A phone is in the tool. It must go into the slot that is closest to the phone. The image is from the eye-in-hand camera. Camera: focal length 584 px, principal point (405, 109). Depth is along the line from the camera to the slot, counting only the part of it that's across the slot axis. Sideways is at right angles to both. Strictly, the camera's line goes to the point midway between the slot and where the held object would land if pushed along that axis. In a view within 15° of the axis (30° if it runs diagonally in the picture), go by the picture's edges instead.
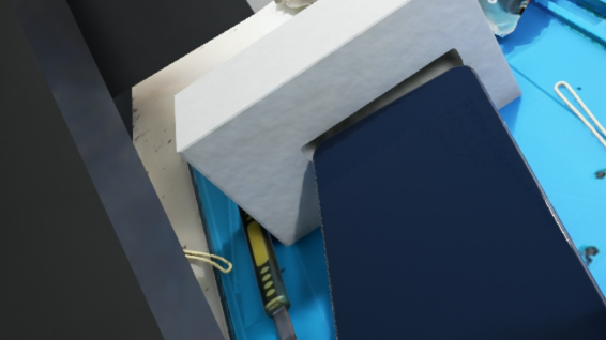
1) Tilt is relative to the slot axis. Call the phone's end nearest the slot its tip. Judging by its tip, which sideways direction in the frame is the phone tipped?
Right

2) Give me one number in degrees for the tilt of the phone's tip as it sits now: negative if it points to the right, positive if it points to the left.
-7°

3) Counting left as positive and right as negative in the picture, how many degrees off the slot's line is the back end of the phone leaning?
7°

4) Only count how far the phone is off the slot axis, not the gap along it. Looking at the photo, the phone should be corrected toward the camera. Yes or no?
No

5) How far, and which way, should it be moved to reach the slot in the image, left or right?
2.7 mm left

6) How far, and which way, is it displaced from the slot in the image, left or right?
2.7 mm right

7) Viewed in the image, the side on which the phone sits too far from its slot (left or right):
Right
